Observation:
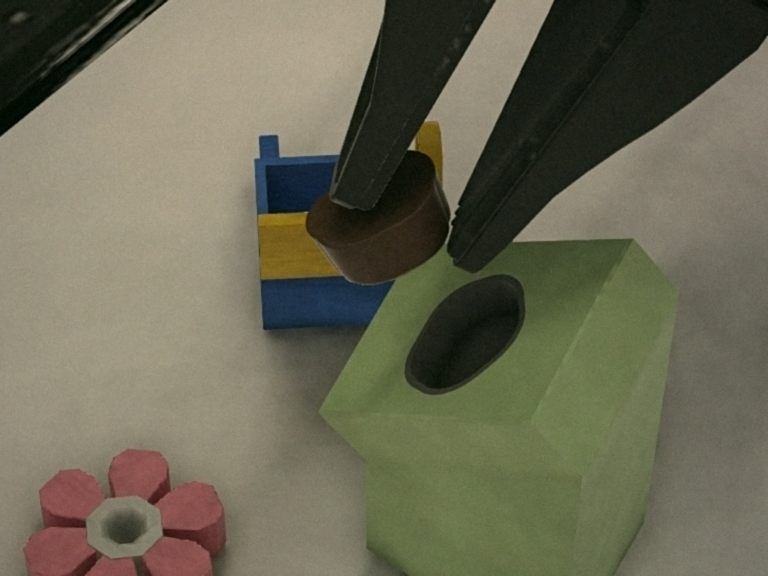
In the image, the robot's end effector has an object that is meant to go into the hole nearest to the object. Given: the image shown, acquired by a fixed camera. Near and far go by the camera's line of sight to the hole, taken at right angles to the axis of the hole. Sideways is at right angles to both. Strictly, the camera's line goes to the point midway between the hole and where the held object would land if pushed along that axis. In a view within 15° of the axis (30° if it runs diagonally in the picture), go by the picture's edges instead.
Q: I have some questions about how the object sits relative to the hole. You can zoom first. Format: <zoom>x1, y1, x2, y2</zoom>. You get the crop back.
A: <zoom>320, 160, 620, 460</zoom>
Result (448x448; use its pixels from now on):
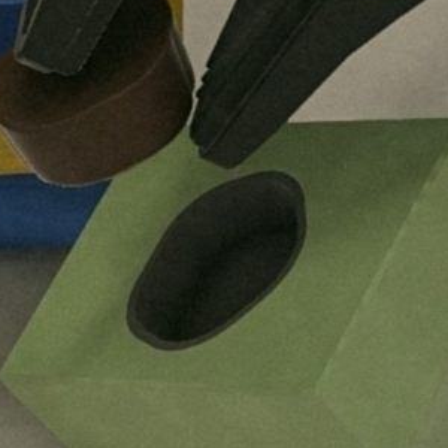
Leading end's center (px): (122, 143)
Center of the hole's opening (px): (217, 259)
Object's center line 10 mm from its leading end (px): (93, 88)
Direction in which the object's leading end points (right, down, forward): [0.40, 0.73, 0.56]
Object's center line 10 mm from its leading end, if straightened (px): (79, 96)
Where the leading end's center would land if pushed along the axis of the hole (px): (235, 264)
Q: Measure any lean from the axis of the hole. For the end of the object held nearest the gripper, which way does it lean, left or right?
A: right
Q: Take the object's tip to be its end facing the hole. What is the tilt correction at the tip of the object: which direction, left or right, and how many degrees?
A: Right, 12°
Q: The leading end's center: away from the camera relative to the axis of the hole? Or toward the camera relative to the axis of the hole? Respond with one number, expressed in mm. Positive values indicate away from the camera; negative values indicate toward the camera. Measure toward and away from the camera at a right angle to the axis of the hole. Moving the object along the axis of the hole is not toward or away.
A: -4
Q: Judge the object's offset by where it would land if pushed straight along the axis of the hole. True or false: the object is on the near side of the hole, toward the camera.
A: True
